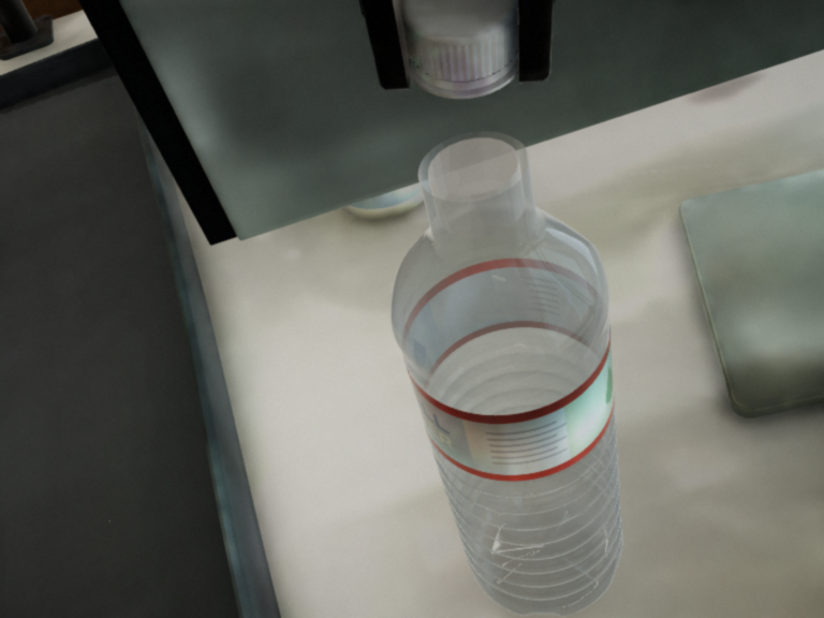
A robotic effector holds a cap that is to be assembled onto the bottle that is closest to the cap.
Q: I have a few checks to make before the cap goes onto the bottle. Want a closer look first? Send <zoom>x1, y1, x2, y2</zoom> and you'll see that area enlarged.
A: <zoom>340, 0, 660, 320</zoom>
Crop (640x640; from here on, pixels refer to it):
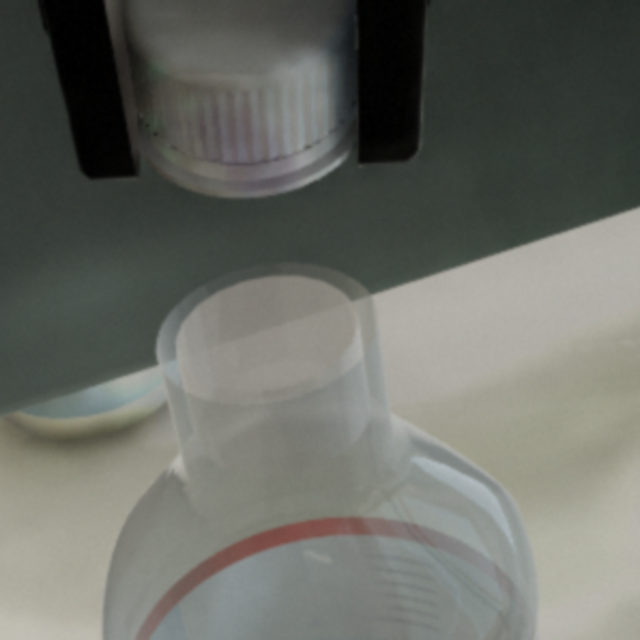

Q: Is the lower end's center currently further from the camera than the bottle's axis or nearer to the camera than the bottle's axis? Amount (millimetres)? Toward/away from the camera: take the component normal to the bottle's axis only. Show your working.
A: Lower end at (249, 111), bottle at (266, 331)
Gap along the axis ≈ 25.2 mm
Pushed straight on, it lands at (282, 291)
Its miss has a component of 35.9 px further from the camera
Scale that way ≈ 5.0 px/mm
Offset = 35.9 / 5.0 = 7.2 mm
Answer: 7.2 mm further

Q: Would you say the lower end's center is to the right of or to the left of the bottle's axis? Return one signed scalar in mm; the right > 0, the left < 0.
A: +2.8

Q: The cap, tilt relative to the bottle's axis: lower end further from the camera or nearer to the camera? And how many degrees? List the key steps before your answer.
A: If it were straight, the cap would be seen about 59° from end-on
It's seen about 46° from end-on
Its rear end leans 59 - 46 = 13° nearer to the camera, so its lower end points further from the camera
Answer: 13 deg further

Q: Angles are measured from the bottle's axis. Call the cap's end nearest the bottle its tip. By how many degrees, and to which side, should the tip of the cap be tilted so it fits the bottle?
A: 4° to the right

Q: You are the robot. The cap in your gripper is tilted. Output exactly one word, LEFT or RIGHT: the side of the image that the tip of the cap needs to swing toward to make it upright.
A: RIGHT
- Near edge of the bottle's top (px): (276, 389)
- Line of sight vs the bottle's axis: 53 deg
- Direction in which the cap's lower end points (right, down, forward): [0.11, 0.51, 0.85]
